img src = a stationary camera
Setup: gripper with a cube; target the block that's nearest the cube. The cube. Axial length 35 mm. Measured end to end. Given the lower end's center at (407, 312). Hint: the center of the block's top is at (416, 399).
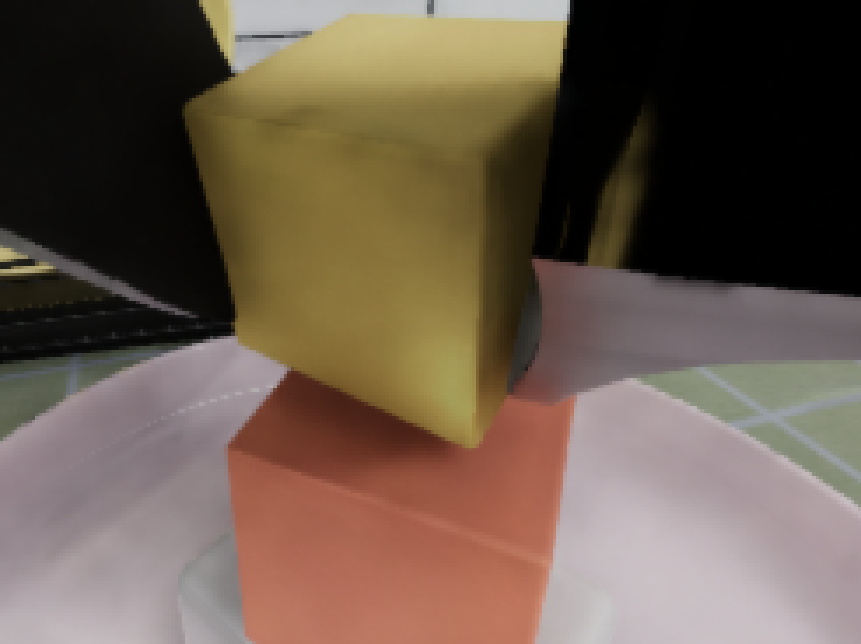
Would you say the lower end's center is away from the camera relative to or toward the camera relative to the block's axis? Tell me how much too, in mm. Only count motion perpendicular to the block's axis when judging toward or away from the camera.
away, 10.9 mm
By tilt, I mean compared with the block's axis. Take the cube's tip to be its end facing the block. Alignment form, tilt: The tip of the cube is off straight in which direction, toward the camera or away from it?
The tip is off straight by 11° away from the camera.
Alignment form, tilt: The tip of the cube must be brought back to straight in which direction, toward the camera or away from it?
The tip must be brought back 11° toward the camera.
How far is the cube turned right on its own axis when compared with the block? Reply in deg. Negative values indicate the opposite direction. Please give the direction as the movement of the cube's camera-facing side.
-11
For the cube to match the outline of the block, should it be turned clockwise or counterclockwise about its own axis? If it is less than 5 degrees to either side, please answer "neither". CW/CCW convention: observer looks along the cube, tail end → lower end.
counterclockwise
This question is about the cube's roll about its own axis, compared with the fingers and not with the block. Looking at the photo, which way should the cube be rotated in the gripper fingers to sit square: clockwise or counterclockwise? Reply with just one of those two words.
counterclockwise
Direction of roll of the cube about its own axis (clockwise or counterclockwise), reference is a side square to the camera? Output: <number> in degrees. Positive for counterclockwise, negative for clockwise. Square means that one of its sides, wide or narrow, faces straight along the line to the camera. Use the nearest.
-30
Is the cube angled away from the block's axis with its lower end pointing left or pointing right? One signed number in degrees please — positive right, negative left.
4
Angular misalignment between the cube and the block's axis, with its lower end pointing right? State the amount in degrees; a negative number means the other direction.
4
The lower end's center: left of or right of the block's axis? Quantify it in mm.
left, 1.6 mm
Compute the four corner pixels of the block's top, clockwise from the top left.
(338, 306), (583, 358), (555, 565), (220, 446)
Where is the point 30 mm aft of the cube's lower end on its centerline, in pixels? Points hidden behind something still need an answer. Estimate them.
(400, 104)
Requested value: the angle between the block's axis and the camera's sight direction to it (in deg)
52 degrees
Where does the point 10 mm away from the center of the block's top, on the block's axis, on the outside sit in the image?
(420, 330)
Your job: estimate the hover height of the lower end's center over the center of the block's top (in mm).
6.0 mm
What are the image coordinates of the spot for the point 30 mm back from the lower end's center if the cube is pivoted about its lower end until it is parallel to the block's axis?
(418, 89)
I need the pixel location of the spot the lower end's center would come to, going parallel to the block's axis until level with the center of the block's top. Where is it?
(405, 349)
